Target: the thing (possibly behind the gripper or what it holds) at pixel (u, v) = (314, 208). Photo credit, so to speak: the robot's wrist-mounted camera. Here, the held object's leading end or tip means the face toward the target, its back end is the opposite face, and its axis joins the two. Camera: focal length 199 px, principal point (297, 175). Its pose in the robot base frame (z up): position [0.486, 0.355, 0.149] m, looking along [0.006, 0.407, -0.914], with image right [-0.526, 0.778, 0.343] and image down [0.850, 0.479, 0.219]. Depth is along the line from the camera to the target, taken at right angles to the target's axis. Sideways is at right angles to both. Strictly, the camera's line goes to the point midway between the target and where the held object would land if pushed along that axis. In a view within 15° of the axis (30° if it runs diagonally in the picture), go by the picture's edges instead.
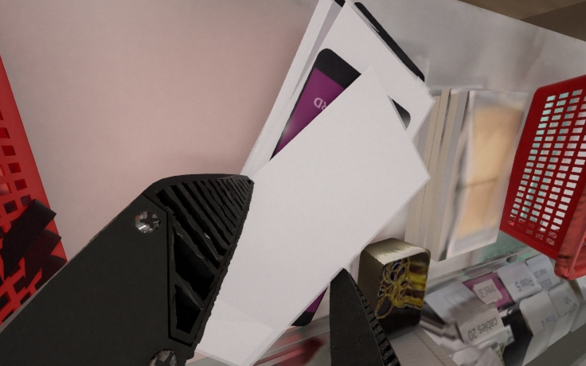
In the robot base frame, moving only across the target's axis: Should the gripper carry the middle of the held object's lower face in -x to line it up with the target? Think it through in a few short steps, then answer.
Move right ≈ 13.6 mm, along [-0.96, 0.28, 0.00]
Move away from the camera ≈ -3.1 mm, along [0.28, 0.96, 0.00]
x: 13.6 × -0.96 + -3.1 × 0.28 = -13.9 mm
So: yes
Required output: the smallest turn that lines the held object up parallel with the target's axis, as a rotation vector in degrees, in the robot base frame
[0, -1, 0]
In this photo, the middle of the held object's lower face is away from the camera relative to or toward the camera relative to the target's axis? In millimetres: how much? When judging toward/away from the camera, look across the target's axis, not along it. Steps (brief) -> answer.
Leading end at (303, 230), target at (314, 208)
Gap along the axis ≈ 3.1 mm
Pushed straight on, it lands at (301, 227)
Its miss has a component of 4.4 px away from the camera
Scale that way ≈ 1.41 px/mm
Offset = 4.4 / 1.41 = 3.1 mm
So: away, 3.1 mm
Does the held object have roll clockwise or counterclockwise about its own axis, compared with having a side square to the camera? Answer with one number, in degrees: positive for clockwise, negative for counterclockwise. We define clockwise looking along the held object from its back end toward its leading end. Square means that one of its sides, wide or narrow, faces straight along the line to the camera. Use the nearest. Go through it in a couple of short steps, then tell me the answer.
Across its leading end, its midline runs from (188, 344) to (403, 129)
Square to the camera, that would run from (170, 335) to (410, 145)
So it's rolled about 8° counterclockwise
So: -8
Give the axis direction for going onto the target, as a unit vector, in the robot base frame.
[0.00, 0.00, -1.00]
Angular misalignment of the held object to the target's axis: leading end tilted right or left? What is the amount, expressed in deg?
right, 1 deg
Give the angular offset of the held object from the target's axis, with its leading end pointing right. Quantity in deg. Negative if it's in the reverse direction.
1
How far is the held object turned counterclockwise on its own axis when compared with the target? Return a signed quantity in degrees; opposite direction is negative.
-22
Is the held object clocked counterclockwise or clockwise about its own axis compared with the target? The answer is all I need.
clockwise
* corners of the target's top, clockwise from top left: (323, 42), (414, 115), (308, 327), (196, 319)
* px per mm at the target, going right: 1.7
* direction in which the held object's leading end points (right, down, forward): [-0.34, -0.24, 0.91]
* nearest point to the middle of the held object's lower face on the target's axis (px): (316, 210)
